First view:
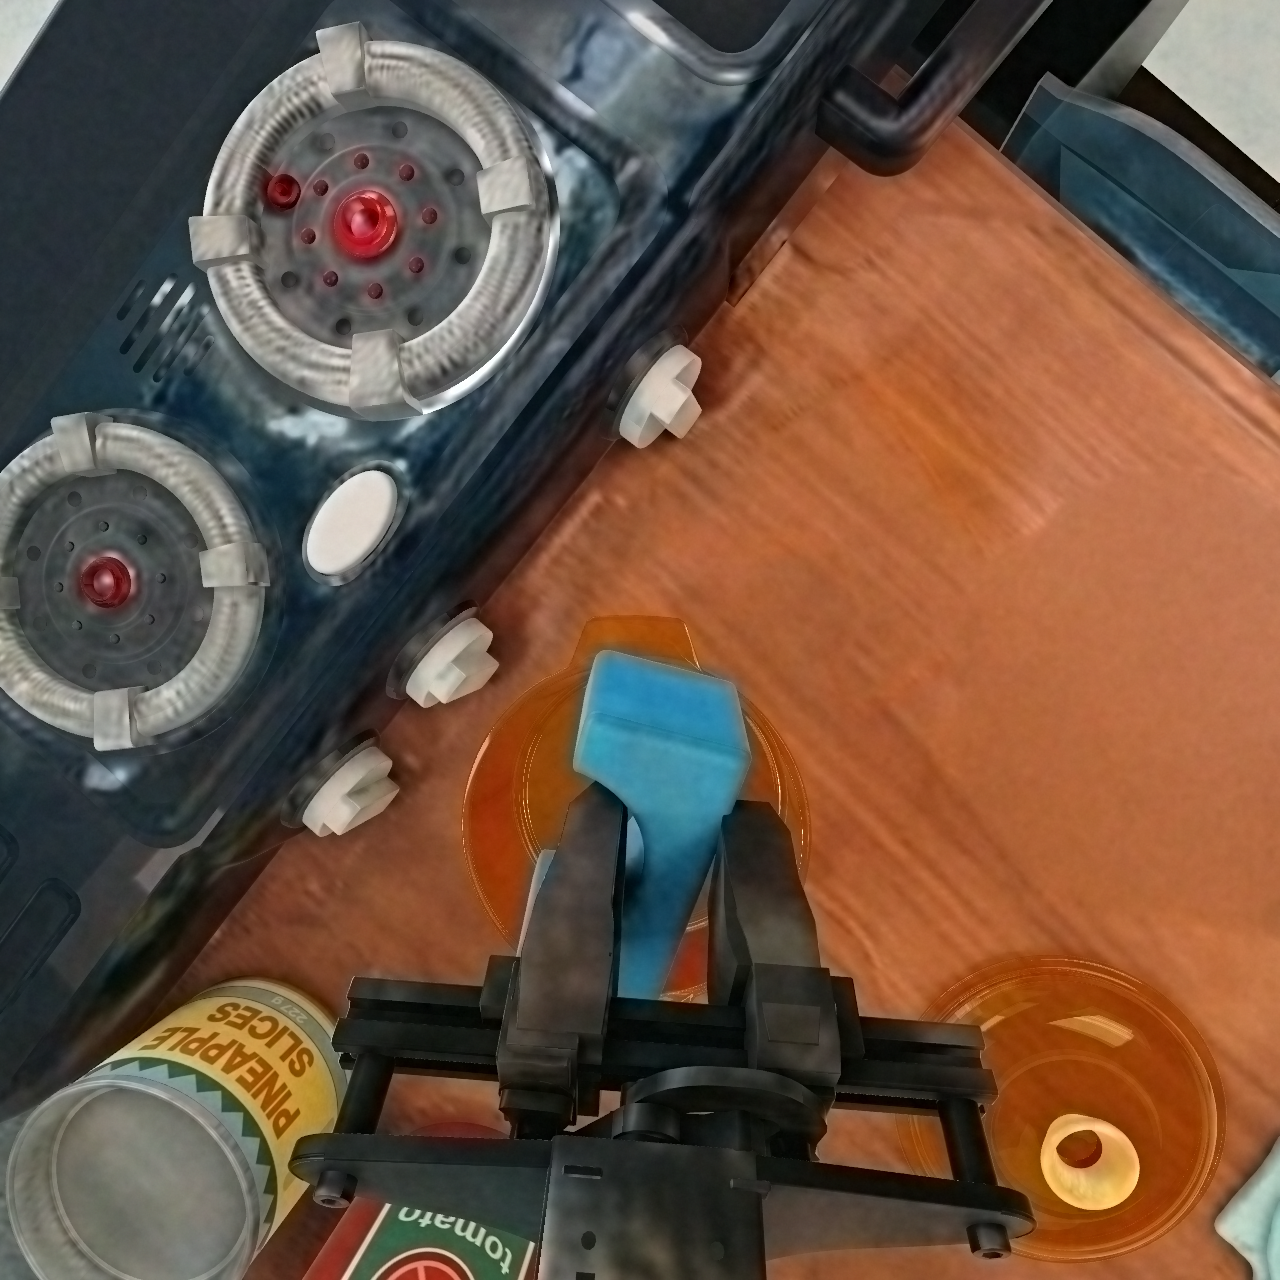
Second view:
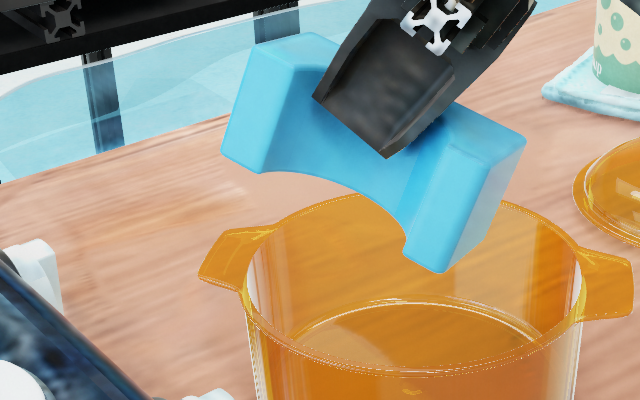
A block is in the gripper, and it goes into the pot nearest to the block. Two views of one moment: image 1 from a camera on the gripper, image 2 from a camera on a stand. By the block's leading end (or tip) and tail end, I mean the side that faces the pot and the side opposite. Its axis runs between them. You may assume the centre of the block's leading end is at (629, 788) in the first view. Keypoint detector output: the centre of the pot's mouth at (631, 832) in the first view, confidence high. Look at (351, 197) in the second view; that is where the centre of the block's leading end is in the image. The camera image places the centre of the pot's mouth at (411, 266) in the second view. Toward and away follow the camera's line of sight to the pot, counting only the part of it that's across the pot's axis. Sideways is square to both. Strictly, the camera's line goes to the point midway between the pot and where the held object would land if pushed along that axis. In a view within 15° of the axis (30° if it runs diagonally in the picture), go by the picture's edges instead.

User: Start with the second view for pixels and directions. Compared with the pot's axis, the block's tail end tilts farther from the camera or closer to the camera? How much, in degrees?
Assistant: farther, 2°

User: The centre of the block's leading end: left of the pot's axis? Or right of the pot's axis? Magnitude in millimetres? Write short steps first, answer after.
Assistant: Leading end at (351, 197), pot at (411, 266)
Gap along the axis ≈ 18.0 mm
Pushed straight in, it lands at (354, 258)
Its miss has a component of 57.5 px left
Scale that way ≈ 3.92 px/mm
Offset = 57.5 / 3.92 = 14.7 mm
Answer: left, 14.7 mm

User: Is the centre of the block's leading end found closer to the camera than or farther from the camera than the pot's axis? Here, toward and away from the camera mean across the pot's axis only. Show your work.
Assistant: The second view: leading end at (351, 197), pot at (411, 266)
The first view: leading end at (629, 788), pot at (631, 832)
Let g be the gap along the axis, d the offset away from the second view's camera, and s the offset to the right in the second view
s ≈ -14.7 mm
In the second view it looks 17.4 mm out along the axis: 0.86 g + 0.52 d + 0.02 s = 17.4
In the first view it looks -4.7 mm across the axis (right is positive): 0.82 d + 0.57 s = -4.7
Solving: g = 17.9 mm, d = 4.5 mm
Answer: farther

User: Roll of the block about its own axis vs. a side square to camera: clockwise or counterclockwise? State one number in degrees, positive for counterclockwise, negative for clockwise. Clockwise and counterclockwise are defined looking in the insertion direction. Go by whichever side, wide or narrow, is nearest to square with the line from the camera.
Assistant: -19

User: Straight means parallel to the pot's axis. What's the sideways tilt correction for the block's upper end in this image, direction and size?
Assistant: Left, 21°

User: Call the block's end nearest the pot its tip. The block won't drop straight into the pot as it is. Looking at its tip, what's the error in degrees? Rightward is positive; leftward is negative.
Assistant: -21°
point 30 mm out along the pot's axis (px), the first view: (613, 871)
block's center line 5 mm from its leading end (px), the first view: (628, 800)
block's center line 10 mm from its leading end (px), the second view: (364, 162)
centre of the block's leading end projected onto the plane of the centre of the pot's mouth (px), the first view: (639, 772)

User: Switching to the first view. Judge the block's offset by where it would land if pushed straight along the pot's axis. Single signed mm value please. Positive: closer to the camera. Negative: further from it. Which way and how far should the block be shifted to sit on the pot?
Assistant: -14.4

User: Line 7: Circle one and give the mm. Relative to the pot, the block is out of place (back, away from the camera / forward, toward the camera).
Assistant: Forward, toward the camera, 14.4 mm
